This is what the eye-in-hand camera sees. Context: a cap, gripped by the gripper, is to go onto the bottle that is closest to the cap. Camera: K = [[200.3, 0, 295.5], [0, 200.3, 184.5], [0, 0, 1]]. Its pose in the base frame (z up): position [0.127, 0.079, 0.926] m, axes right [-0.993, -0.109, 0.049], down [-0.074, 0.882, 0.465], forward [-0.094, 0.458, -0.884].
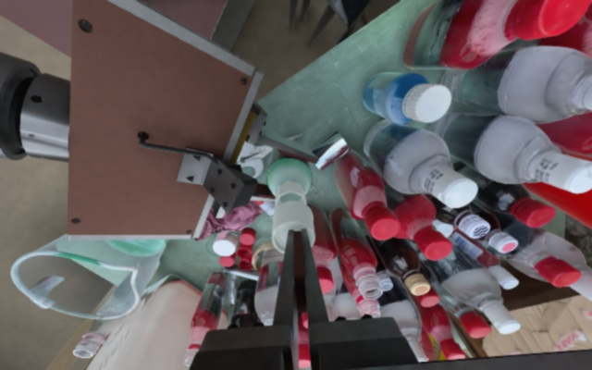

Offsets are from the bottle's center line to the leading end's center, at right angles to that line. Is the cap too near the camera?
No
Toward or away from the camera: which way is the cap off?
Away from the camera
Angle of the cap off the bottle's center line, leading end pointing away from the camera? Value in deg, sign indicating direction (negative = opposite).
+3
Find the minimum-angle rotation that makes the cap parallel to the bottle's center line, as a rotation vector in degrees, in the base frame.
[-2, -2, 0]
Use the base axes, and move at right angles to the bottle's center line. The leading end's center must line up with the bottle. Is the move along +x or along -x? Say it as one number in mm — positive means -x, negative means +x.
-2.1
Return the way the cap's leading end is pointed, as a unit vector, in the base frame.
[-0.03, 0.04, -1.00]
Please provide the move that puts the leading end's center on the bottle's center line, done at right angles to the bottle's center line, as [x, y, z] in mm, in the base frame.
[2.1, -5.7, 0.0]
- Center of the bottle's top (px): [290, 204]
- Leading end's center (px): [293, 217]
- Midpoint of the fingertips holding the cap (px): [298, 244]
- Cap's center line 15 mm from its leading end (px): [293, 229]
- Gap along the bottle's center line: 9.0 mm
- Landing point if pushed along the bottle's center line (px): [292, 210]
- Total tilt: 3°
